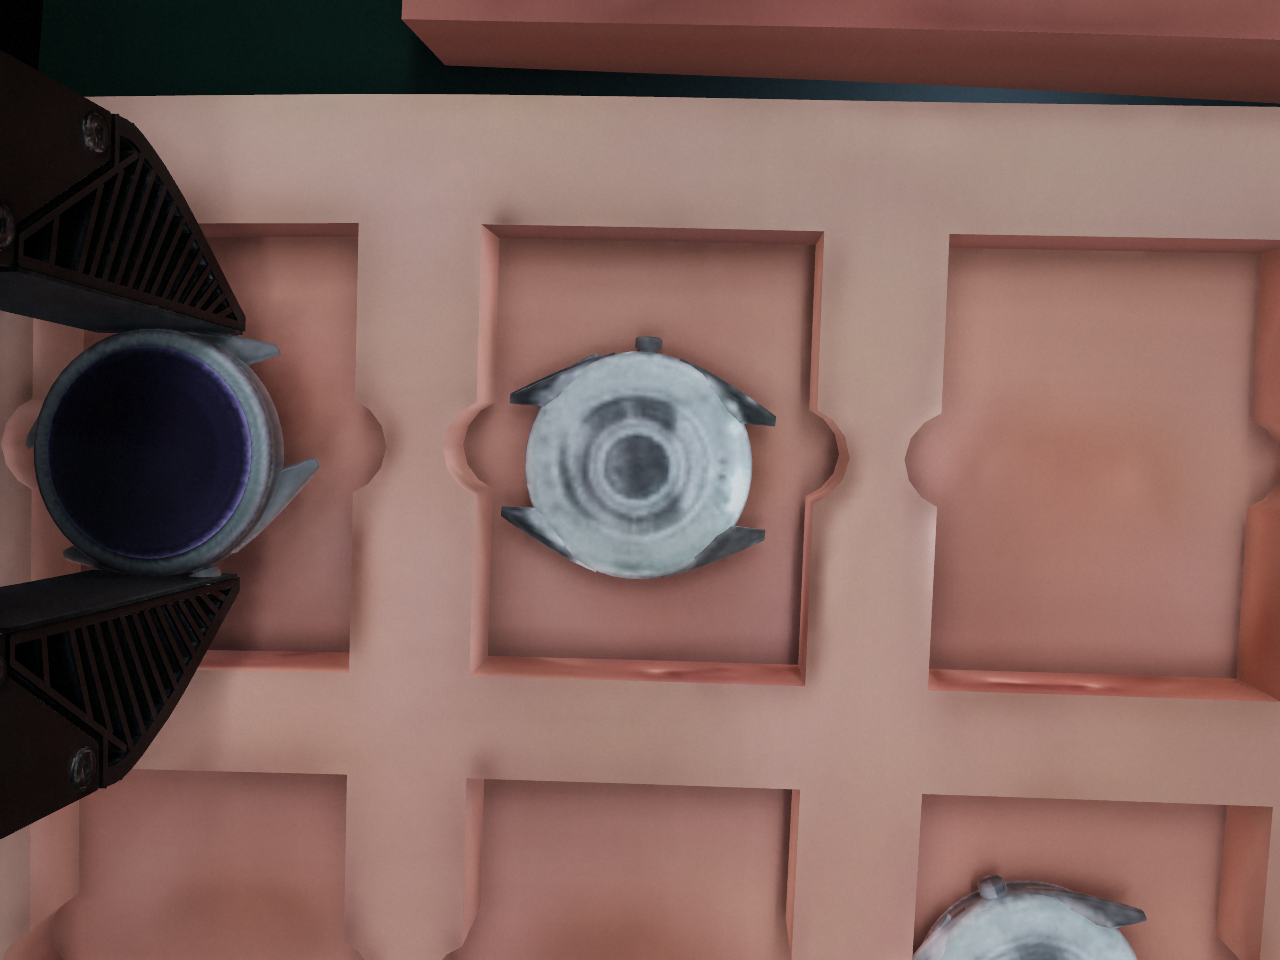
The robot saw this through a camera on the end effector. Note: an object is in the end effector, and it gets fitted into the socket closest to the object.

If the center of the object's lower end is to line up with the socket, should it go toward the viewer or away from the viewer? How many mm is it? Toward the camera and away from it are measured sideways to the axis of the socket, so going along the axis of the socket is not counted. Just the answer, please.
1 mm toward

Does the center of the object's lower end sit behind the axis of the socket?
Yes

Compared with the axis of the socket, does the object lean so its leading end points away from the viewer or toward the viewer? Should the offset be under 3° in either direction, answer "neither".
neither

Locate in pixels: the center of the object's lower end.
[178, 453]

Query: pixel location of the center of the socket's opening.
[192, 449]

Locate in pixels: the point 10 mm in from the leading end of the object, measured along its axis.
[147, 452]

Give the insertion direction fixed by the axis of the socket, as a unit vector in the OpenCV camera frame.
[0.06, -0.07, 1.00]

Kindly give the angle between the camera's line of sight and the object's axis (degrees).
27.8

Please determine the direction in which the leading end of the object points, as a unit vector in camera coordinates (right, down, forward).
[0.08, -0.01, 1.00]

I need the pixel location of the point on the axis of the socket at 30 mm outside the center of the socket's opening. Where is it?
[99, 457]

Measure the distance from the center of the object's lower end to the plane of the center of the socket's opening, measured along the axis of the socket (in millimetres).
4

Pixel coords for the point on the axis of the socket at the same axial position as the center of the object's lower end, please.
[183, 450]

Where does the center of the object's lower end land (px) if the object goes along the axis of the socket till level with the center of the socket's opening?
[187, 452]

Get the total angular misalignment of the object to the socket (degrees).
3.7
